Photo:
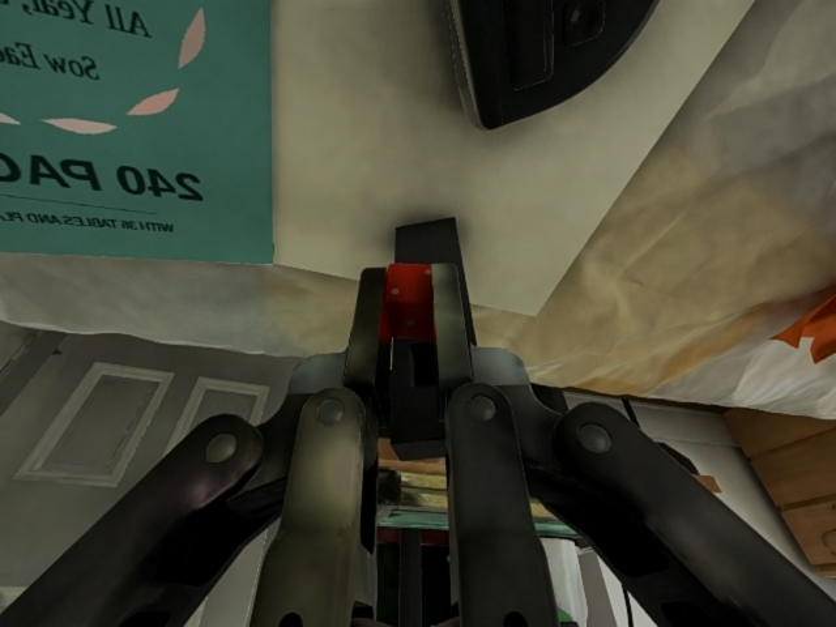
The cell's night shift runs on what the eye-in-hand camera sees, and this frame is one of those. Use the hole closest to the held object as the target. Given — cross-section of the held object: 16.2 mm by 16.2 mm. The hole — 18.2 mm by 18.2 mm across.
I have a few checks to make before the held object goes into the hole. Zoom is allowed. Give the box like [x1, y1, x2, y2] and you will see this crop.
[350, 260, 530, 440]
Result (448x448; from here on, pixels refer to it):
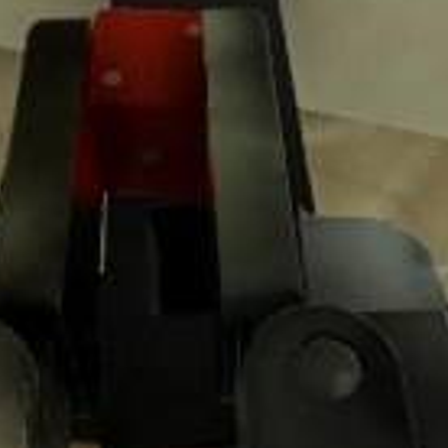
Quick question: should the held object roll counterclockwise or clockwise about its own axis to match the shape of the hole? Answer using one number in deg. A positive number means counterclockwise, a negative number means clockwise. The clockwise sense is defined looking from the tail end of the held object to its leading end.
8
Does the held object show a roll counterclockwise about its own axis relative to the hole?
no
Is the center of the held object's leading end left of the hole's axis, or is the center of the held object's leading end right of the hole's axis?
left
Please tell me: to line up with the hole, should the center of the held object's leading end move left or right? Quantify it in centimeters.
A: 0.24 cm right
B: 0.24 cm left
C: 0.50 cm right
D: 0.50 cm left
A
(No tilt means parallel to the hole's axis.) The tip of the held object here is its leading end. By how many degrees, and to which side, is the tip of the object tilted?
9° to the left
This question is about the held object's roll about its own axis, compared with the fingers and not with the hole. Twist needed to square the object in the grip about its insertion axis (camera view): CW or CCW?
CCW
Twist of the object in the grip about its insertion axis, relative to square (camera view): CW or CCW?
CW
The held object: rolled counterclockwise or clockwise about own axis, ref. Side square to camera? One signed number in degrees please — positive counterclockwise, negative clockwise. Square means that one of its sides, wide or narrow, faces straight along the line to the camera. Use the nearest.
-10
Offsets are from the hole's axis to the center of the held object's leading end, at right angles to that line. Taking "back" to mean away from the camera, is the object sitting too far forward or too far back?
too far back
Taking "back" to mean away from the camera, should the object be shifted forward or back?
forward
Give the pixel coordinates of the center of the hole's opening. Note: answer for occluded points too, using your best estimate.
(209, 253)
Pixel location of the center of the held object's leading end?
(161, 148)
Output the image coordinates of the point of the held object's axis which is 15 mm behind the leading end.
(155, 61)
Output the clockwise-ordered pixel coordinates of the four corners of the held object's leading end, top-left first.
(107, 99), (229, 105), (220, 203), (87, 194)
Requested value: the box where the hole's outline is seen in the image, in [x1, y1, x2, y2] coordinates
[146, 193, 281, 317]
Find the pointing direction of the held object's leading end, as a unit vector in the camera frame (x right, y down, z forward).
[0.04, 0.67, 0.74]
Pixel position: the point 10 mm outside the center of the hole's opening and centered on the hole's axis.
(198, 211)
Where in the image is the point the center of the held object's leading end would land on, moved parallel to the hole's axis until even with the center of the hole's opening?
(191, 247)
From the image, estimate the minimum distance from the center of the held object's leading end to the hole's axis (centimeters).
0.30 cm
